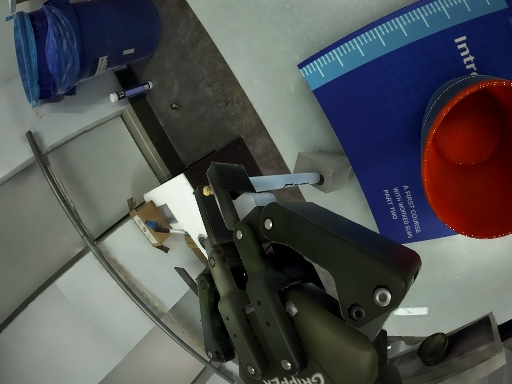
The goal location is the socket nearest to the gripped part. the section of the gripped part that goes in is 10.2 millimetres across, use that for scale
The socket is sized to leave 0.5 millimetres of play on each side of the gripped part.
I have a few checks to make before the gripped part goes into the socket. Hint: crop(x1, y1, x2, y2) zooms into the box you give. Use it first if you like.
crop(270, 120, 370, 220)
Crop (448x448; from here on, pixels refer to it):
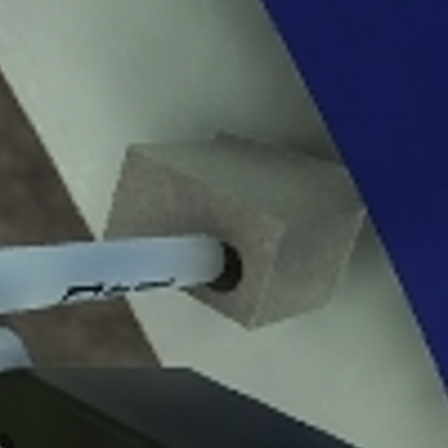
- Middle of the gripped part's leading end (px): [205, 258]
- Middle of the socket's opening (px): [221, 267]
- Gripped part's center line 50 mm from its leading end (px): [76, 272]
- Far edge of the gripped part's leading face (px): [185, 262]
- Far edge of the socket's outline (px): [200, 271]
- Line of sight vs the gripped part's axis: 27°
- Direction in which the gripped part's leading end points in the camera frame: [0.66, -0.10, 0.74]
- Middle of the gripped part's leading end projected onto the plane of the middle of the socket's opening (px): [208, 257]

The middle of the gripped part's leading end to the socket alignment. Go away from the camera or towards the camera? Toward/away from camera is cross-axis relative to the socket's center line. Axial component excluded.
Towards

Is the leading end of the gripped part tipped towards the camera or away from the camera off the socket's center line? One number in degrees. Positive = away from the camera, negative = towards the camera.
8

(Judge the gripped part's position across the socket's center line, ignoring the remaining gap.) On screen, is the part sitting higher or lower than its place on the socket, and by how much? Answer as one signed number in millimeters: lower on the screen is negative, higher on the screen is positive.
+2.6 mm

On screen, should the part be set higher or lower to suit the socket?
lower
